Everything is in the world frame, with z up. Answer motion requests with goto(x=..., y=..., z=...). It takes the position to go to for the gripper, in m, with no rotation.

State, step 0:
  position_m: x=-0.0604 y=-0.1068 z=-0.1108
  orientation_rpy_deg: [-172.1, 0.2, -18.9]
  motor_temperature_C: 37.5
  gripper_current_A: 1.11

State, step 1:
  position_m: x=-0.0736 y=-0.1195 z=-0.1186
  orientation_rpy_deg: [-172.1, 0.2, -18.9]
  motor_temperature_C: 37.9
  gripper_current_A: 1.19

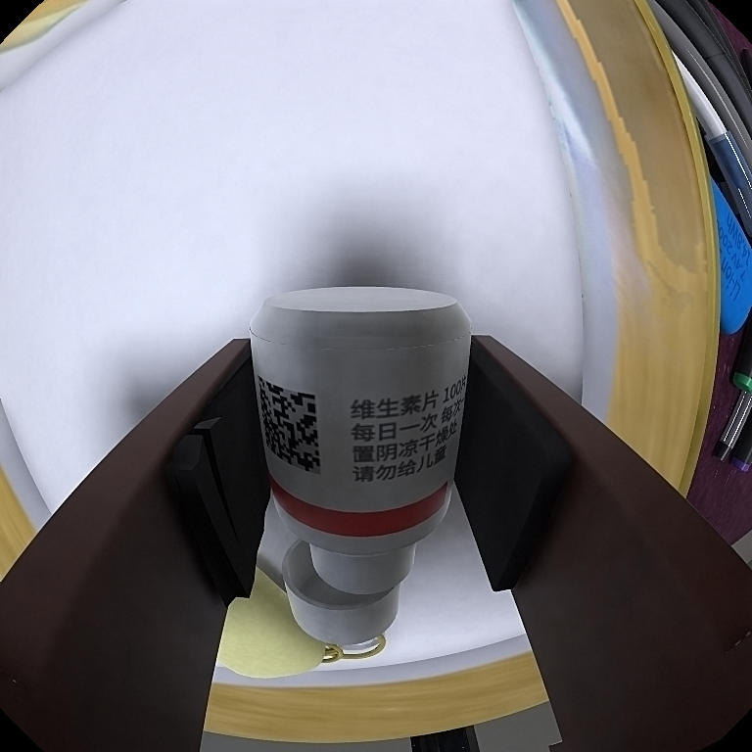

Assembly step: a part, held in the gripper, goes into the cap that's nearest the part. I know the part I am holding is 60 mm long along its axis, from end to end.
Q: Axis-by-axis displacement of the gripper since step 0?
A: x=-0.0132 y=-0.0127 z=-0.0078
